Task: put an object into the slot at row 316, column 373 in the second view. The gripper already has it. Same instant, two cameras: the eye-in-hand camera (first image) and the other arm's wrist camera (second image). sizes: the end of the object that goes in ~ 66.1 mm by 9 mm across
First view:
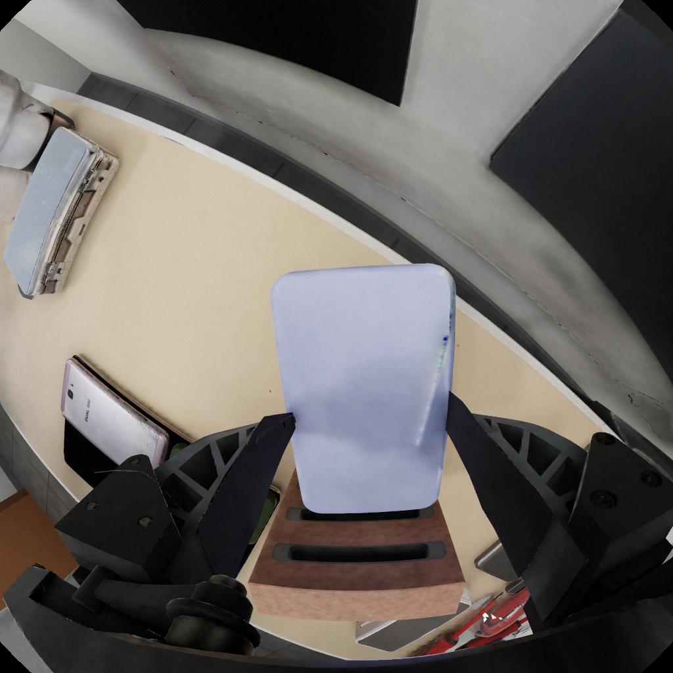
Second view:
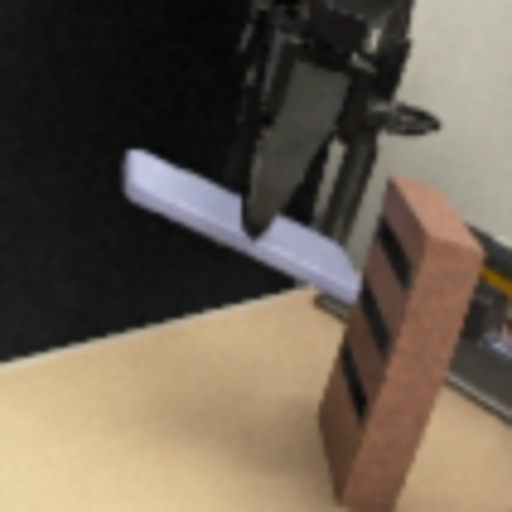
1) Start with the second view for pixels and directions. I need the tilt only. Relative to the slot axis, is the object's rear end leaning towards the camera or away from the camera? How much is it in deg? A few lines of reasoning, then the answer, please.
If it were straight, the object would be seen about 77° from end-on
It's seen about 74° from end-on
Its rear end leans 77 - 74 = 3° towards the camera, so its leading end points away from the camera
=> 3° towards
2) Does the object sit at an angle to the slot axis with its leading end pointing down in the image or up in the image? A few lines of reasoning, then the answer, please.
Leading end at (349, 276)
50 mm back along its center line: (254, 229)
If it were straight, that would be at (248, 246)
The difference has a component of 18.3 px up in the image
At about 2.24 px/mm, that's 18.3 / 2.24 = 8.2 mm
Its rear end leans asin(8.2 / 50) = 9° that way, so its leading end points down in the image
=> Down
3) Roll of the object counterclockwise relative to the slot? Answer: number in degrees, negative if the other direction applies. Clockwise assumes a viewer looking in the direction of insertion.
1
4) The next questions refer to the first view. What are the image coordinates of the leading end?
(371, 508)
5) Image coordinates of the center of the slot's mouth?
(359, 515)
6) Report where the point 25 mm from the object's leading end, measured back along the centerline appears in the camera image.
(370, 472)
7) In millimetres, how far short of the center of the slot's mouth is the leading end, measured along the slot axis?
14.9 mm
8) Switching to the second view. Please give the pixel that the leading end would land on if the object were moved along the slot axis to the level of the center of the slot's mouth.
(379, 285)
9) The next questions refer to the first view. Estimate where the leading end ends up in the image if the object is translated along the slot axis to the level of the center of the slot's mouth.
(371, 529)
